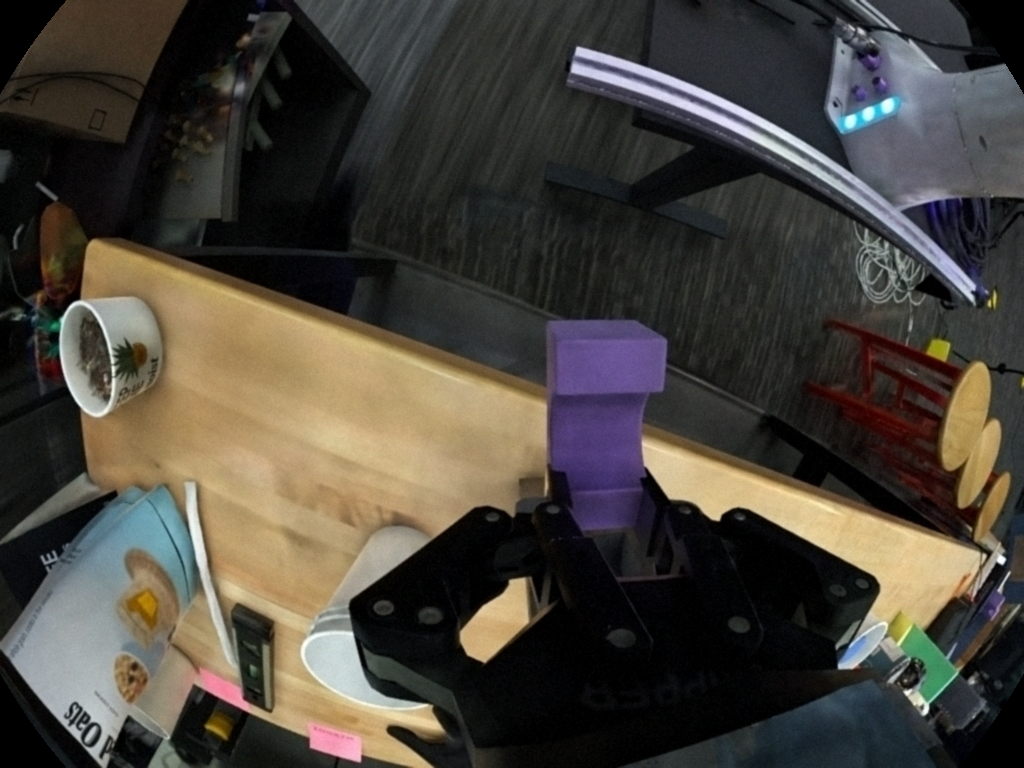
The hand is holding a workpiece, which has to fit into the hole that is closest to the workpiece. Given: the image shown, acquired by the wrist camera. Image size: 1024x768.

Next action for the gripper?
Turn the workpiece 2° counterclockwise, as seen from its rear end. Shift the workpiece 3 mm right and 4 mm toward the camera. Then push it straight in.
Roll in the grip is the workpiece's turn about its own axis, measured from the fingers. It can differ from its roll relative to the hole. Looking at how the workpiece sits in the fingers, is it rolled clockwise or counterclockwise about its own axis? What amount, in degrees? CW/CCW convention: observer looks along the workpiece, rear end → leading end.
Counterclockwise, 2°
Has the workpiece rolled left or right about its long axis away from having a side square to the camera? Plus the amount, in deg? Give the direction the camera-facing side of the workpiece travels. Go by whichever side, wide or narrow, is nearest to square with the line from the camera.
Right, 12°
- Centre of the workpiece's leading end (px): x=592, y=502
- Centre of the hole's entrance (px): x=595, y=561
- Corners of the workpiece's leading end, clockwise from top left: x=546, y=481, x=624, y=477, x=646, y=526, x=552, y=533
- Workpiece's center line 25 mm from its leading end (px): x=596, y=452
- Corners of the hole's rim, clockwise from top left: x=548, y=539, x=624, y=531, x=648, y=585, x=557, y=597
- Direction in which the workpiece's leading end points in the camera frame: [0.03, 0.95, 0.31]
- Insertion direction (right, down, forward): [0.04, 0.96, 0.28]
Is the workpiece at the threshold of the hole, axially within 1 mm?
No
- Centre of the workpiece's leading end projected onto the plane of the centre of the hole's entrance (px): x=589, y=555
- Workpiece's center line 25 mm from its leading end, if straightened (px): x=595, y=451
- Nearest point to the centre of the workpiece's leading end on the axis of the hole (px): x=599, y=508
